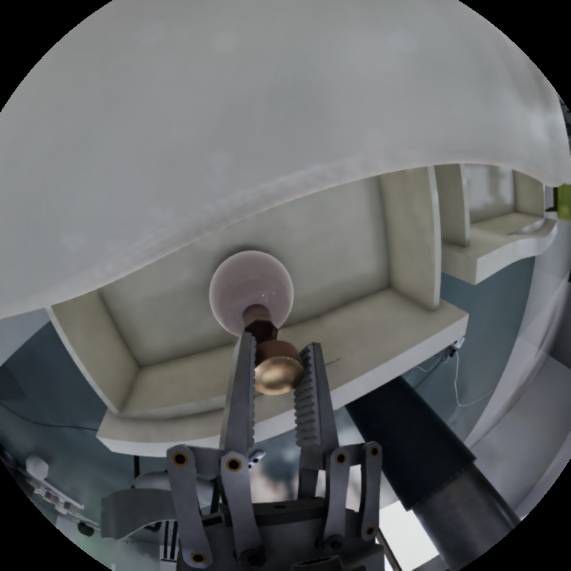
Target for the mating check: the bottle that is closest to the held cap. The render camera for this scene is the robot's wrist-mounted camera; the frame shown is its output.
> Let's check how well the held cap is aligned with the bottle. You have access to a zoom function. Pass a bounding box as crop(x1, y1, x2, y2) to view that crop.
crop(200, 300, 310, 410)
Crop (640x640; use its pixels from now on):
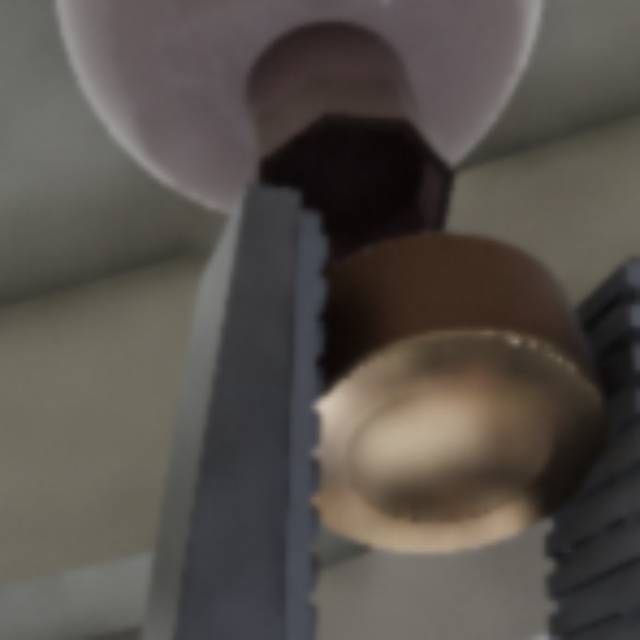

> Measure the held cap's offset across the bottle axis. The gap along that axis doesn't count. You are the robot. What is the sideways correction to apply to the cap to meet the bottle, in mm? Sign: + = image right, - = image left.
-3.7 mm

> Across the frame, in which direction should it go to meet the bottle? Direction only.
left

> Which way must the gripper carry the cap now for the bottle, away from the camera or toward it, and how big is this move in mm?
Toward the camera, 1.4 mm.

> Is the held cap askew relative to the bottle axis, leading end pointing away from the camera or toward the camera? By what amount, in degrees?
Toward, 5 degrees

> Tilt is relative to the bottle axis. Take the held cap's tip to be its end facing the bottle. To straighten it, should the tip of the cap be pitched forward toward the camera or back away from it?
The tip should be pitched back away from the camera.
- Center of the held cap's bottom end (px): (427, 346)
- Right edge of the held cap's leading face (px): (574, 311)
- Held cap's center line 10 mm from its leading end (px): (443, 420)
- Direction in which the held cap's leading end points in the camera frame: [-0.19, -0.42, 0.89]
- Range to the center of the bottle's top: 15.2 cm
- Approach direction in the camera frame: [-0.22, -0.32, 0.92]
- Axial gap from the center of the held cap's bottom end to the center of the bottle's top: 26.8 mm
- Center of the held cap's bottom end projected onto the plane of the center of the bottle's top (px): (387, 205)
